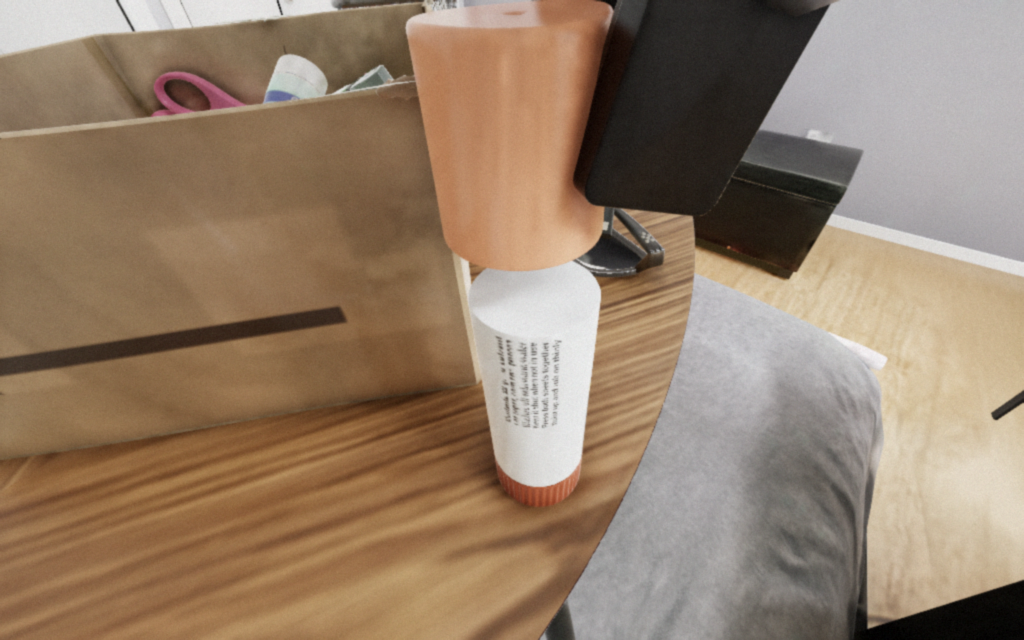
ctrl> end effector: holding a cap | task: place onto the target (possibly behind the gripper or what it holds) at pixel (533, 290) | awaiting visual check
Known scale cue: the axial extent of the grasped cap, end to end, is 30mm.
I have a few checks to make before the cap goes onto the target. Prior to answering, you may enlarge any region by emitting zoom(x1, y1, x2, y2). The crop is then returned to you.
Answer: zoom(230, 0, 710, 480)
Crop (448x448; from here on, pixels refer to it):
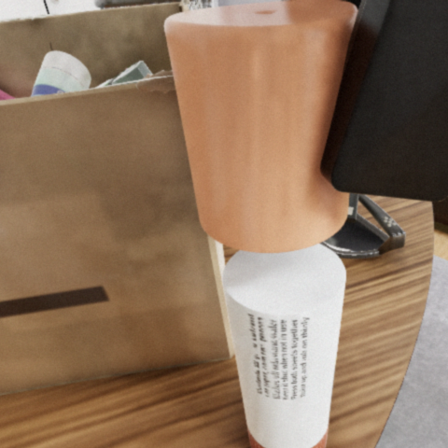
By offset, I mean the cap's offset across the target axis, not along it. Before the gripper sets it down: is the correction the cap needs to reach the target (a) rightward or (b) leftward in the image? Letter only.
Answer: a
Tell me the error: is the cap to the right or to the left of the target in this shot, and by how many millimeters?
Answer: To the left, 1.7 millimeters
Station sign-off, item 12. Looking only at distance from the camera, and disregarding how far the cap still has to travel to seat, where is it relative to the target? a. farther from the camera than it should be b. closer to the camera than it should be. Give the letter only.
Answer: b
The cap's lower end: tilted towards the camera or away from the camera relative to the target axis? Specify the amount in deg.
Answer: away, 1 deg
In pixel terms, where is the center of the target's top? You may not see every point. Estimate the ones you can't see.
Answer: [283, 270]
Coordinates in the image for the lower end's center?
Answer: [272, 210]
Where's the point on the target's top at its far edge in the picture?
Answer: [281, 236]
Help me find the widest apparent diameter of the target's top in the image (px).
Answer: 124 px
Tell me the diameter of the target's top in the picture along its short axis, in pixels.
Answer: 77 px
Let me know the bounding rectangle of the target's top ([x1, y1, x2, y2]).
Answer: [222, 237, 346, 314]
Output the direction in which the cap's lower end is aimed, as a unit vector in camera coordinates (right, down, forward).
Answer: [0.05, 0.72, 0.69]
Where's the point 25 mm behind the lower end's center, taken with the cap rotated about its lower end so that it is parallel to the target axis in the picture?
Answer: [265, 53]
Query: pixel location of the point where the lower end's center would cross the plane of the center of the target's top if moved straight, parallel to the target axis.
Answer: [275, 273]
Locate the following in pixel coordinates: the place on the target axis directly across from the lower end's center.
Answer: [281, 207]
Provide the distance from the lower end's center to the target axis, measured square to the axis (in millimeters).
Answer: 1.9 mm
